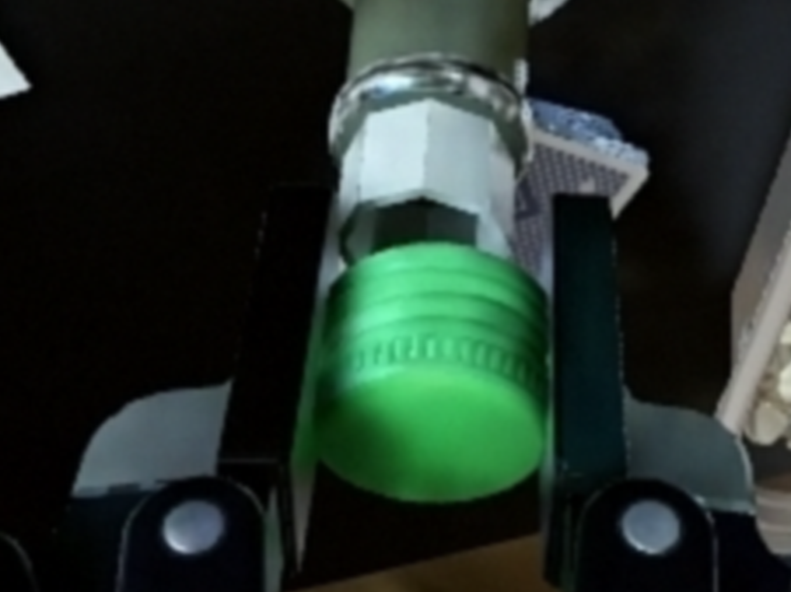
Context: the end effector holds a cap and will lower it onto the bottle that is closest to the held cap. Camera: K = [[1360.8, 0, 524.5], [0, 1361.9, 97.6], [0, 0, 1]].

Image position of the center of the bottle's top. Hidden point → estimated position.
(421, 248)
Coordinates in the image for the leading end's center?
(438, 309)
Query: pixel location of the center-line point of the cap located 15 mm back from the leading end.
(432, 426)
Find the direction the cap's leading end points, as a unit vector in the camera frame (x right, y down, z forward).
[-0.01, -0.69, 0.72]
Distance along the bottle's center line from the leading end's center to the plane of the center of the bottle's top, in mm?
8 mm
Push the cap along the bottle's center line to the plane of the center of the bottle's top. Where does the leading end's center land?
(442, 250)
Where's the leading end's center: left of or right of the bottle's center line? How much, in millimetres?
right, 2 mm
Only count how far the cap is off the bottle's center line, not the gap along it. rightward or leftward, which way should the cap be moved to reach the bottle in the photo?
leftward
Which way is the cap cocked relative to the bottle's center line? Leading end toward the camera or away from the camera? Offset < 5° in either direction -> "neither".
neither
